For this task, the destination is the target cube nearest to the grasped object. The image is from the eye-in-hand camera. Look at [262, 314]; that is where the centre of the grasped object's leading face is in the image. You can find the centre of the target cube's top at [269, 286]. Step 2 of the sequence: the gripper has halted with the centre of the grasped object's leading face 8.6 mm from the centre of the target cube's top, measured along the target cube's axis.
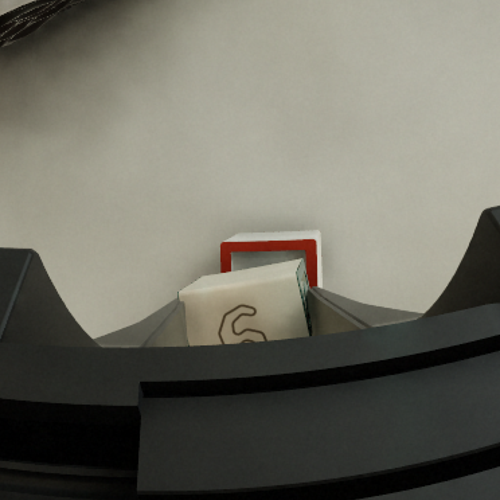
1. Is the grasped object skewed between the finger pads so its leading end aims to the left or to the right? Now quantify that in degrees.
right, 10.0°
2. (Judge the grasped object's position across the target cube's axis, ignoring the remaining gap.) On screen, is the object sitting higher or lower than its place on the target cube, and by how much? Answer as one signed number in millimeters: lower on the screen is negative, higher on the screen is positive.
-7 mm
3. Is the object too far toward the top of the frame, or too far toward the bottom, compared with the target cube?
Too far toward the bottom
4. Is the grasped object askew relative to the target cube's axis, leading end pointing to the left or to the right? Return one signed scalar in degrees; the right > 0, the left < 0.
-0.6
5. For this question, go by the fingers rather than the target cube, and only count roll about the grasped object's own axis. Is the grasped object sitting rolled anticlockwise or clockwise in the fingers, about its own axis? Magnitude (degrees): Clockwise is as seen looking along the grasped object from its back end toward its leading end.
anticlockwise, 7.2°
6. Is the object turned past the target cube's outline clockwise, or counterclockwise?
counterclockwise
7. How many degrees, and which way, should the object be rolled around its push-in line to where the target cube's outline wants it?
9.9° clockwise.
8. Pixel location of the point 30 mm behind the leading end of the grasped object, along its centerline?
[247, 339]
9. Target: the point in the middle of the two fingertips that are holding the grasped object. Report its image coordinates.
[243, 305]
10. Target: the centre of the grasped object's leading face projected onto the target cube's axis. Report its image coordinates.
[265, 291]
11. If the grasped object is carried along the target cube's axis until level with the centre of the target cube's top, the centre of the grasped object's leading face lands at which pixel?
[266, 308]
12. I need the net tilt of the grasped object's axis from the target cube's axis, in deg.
0.6°
